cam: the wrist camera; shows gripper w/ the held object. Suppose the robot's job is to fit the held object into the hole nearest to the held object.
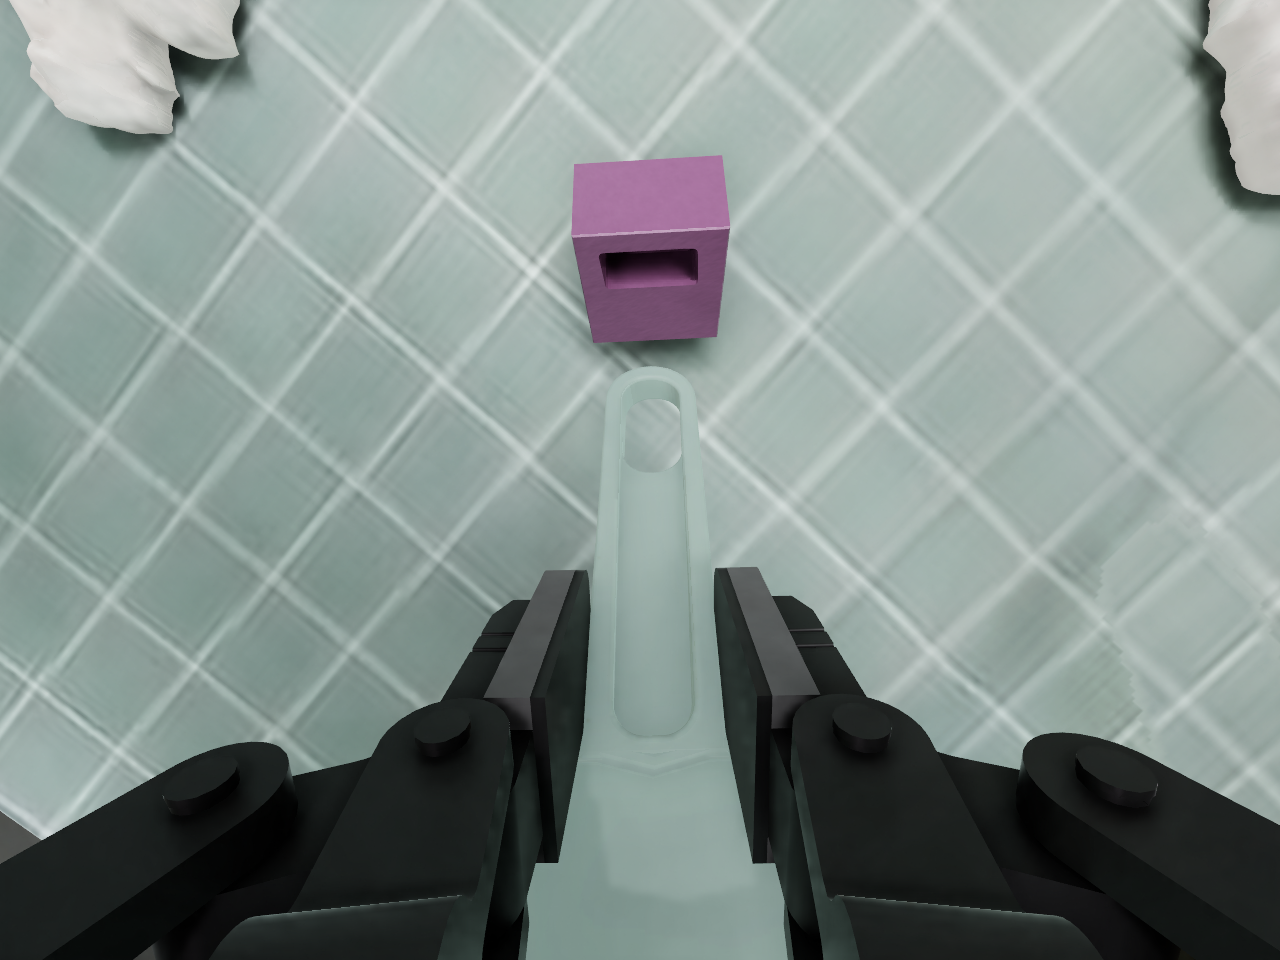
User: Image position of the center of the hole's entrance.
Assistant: [649, 269]
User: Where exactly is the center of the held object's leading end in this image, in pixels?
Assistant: [652, 376]
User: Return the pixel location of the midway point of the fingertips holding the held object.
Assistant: [652, 640]
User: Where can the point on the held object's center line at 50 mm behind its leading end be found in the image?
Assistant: [653, 567]
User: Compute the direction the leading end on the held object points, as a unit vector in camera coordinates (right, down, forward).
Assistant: [0.01, -0.83, 0.56]
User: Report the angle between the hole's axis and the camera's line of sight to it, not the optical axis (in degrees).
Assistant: 46°
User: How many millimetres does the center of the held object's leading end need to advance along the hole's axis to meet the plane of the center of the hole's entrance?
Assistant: 30.6 mm
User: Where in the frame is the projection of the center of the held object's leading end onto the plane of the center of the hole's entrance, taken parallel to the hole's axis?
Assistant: [649, 277]
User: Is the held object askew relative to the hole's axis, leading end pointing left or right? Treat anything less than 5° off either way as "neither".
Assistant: neither
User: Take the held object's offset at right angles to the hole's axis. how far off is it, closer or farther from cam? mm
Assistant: farther, 2.6 mm
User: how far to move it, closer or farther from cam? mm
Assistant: closer, 2.6 mm
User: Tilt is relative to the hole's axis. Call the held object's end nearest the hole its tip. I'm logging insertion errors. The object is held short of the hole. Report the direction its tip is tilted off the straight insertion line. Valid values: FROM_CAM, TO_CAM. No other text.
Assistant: FROM_CAM
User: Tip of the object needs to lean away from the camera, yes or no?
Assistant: No
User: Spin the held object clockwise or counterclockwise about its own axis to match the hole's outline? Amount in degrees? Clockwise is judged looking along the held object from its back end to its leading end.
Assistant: Counterclockwise, 1°
